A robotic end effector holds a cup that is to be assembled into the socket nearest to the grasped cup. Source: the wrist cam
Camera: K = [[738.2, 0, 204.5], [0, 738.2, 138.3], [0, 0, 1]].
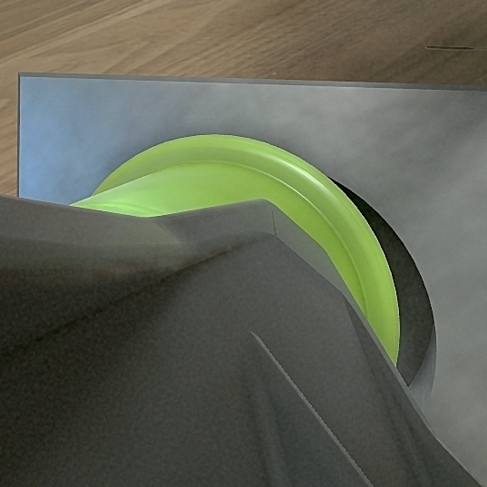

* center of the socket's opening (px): (248, 335)
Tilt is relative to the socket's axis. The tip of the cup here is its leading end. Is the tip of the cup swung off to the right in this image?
Yes.
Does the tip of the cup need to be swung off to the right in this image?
No.
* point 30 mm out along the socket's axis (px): (184, 425)
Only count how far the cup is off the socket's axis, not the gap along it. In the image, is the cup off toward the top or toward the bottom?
Top
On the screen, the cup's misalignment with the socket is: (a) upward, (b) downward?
(a) upward
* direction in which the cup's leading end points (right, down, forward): [0.37, -0.06, 0.93]
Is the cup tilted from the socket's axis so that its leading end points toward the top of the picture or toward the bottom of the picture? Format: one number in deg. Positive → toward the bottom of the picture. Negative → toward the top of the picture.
0
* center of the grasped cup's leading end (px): (219, 309)
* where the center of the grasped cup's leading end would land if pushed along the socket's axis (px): (224, 305)
